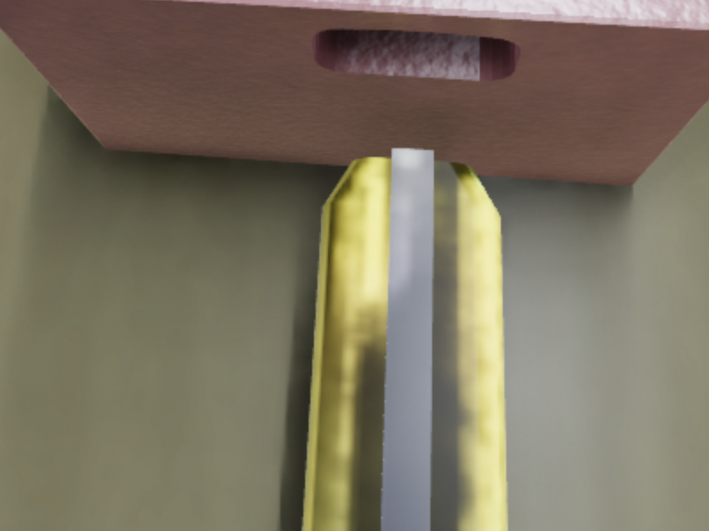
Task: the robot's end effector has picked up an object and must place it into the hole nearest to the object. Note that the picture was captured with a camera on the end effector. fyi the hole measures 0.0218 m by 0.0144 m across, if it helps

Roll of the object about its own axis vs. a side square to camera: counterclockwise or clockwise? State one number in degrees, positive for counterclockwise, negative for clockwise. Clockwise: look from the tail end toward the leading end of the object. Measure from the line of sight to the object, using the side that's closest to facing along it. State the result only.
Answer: -2

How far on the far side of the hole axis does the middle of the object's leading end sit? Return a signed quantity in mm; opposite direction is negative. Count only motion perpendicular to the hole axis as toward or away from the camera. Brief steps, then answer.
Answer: Leading end at (411, 163), hole at (414, 55)
Gap along the axis ≈ 9.0 mm
Pushed straight in, it lands at (414, 84)
Its miss has a component of 29.6 px away from the camera
Scale that way ≈ 2.91 px/mm
Offset = 29.6 / 2.91 = 10.2 mm
So: 10.2

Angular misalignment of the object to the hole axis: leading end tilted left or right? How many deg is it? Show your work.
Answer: Leading end at (411, 163)
30 mm back along its center line: (404, 477)
If it were straight, that would be at (400, 477)
The difference has a component of 4.2 px right
At about 10.44 px/mm, that's 4.2 / 10.44 = 0.4 mm
Its tail end leans asin(0.4 / 30) = 1° that way, so its leading end points left
So: 1 degree left

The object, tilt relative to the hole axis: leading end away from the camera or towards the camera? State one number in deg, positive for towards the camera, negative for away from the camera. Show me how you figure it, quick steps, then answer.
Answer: If it were straight, the object would be seen about 76° from end-on
It's seen about 75° from end-on
Its tail end leans 76 - 75 = 1° towards the camera, so its leading end points away from the camera
So: -1

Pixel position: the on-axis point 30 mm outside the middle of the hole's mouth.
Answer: (403, 366)

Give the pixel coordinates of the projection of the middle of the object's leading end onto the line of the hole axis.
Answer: (411, 139)
